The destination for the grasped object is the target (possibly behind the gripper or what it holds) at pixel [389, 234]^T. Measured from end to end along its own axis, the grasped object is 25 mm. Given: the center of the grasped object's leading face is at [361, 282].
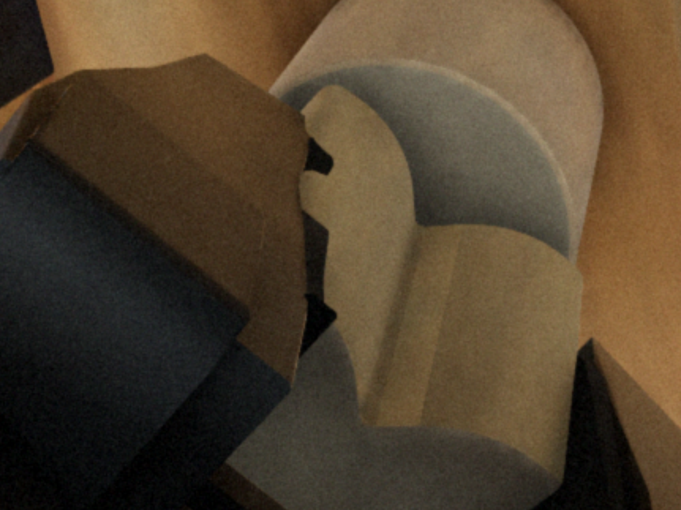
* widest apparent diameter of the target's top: 368 px
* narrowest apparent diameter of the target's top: 327 px
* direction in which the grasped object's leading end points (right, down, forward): [0.23, -0.49, 0.84]
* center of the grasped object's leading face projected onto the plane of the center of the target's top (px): [376, 250]
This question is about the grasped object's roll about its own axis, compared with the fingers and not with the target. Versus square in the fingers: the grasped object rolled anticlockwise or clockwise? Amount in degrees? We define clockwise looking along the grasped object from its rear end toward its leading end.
anticlockwise, 2.4°
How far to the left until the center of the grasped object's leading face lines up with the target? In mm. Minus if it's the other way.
-0.4
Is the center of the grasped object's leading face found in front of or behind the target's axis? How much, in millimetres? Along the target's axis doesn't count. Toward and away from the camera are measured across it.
behind, 1.9 mm
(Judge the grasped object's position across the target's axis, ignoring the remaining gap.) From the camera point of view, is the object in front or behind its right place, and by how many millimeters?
Behind, 1.9 mm
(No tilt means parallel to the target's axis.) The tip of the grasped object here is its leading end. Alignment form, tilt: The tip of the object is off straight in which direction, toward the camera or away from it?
The tip is off straight by 3.2° toward the camera.
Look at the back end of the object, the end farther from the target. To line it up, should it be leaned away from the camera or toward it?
Toward it
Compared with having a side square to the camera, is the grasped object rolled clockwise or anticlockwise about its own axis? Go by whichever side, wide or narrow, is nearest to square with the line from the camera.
clockwise
